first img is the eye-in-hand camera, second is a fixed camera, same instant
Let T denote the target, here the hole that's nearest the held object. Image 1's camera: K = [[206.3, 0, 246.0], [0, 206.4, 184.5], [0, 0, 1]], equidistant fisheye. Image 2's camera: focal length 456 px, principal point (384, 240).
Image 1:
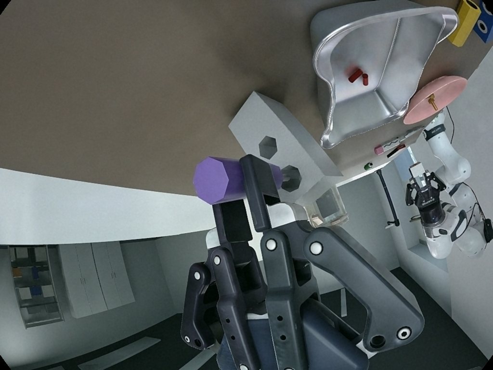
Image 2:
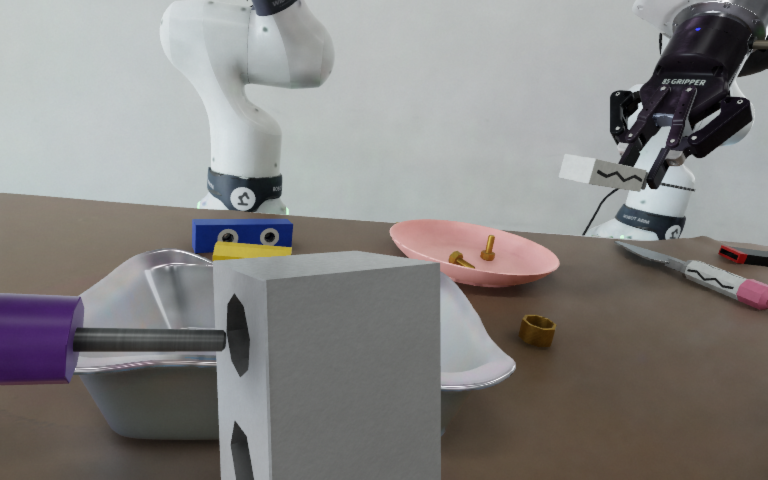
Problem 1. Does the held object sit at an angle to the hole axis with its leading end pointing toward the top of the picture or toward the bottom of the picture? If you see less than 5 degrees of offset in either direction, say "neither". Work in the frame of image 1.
neither
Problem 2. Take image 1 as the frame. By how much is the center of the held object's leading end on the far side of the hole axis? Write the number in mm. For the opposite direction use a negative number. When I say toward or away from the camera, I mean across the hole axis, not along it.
1
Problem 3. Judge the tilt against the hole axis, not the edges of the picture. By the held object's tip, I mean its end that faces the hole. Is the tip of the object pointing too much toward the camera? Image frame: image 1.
No
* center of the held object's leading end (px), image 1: (287, 177)
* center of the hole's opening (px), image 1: (289, 178)
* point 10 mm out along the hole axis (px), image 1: (283, 178)
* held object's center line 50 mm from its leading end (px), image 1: (260, 178)
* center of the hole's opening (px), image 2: (237, 335)
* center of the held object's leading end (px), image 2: (225, 340)
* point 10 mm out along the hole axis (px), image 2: (200, 341)
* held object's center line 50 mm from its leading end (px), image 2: (6, 338)
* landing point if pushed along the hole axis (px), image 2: (237, 338)
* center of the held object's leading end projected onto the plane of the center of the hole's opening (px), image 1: (289, 177)
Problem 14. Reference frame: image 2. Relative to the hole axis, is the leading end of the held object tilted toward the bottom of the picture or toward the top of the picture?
down
